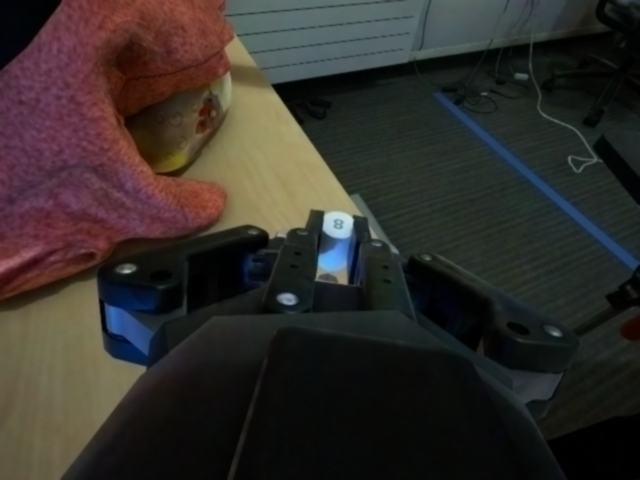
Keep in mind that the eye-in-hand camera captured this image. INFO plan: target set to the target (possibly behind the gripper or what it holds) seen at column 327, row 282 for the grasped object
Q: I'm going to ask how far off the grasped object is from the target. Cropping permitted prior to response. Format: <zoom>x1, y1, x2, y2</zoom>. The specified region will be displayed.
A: <zoom>260, 210, 380, 330</zoom>
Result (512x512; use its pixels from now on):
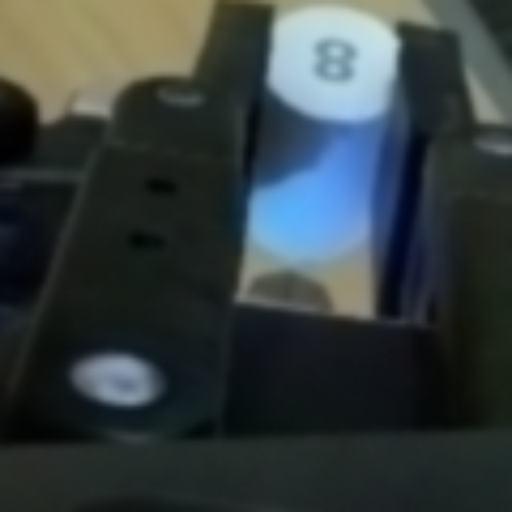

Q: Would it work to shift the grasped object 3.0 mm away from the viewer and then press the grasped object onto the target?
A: Not yet. That move goes the wrong way. Move the grasped object 3.0 mm toward the viewer. Then slide it straight on.
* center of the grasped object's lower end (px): [305, 201]
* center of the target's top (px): [287, 311]
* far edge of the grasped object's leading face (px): [315, 145]
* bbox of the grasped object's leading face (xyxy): [235, 144, 375, 261]
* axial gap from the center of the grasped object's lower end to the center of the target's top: 21.5 mm
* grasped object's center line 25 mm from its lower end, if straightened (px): [328, 71]
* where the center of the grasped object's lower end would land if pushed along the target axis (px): [289, 292]
